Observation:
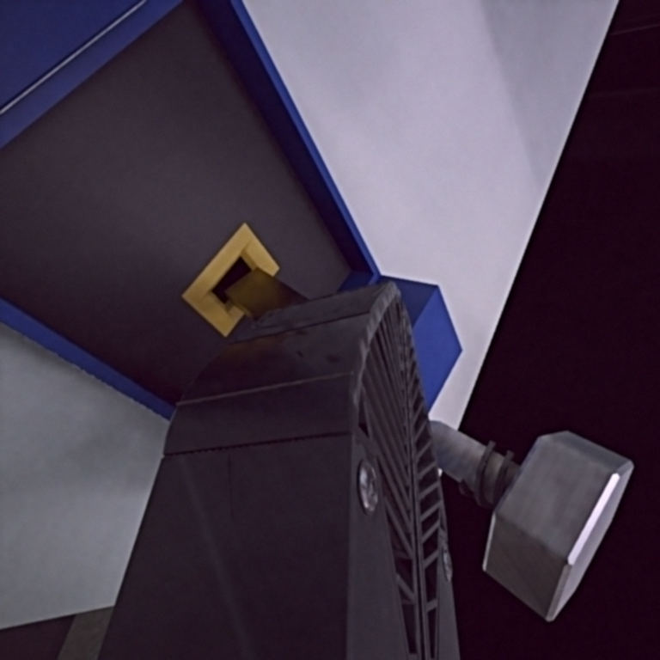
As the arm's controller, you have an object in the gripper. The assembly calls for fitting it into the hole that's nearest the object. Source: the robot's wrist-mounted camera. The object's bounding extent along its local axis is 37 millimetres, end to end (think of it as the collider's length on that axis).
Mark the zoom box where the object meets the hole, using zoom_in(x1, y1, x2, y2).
zoom_in(170, 200, 320, 350)
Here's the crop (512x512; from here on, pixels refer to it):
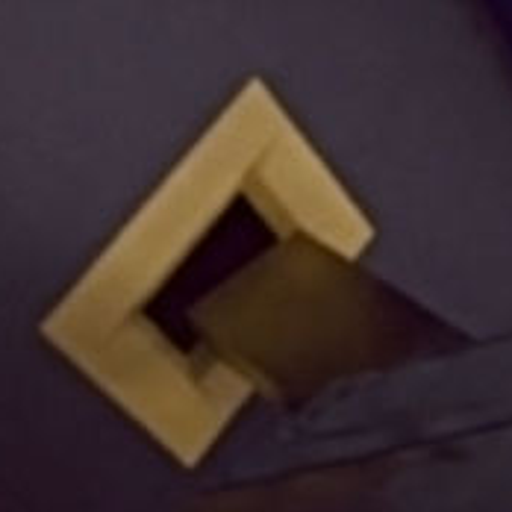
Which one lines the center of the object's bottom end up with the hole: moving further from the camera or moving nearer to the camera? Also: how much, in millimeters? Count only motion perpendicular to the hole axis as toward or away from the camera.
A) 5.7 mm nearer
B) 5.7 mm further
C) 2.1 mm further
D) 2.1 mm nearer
D
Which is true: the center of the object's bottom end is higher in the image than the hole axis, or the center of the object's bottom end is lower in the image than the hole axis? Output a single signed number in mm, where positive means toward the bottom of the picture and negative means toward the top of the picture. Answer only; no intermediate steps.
0.4
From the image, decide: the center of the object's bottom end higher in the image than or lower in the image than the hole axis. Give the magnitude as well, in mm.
Lower, 0.4 mm
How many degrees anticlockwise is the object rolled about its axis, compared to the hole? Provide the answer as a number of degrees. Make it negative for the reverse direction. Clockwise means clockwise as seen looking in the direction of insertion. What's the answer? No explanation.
-9
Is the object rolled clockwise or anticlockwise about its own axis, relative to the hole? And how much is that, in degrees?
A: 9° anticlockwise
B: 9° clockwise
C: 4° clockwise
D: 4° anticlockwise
B
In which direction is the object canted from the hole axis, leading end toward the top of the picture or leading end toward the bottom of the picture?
Up
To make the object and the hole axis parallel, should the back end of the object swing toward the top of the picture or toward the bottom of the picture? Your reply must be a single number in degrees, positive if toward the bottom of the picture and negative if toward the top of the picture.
-11
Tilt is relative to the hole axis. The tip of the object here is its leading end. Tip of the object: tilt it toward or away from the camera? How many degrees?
Toward, 4°
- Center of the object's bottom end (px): [254, 290]
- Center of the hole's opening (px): [223, 276]
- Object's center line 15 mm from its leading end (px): [353, 358]
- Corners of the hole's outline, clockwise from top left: [251, 174], [305, 241], [195, 377], [133, 315]
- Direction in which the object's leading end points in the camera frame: [-0.62, -0.40, 0.68]
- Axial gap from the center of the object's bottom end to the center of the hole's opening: 1.4 mm
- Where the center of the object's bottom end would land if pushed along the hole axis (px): [244, 287]
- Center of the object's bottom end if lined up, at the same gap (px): [234, 279]
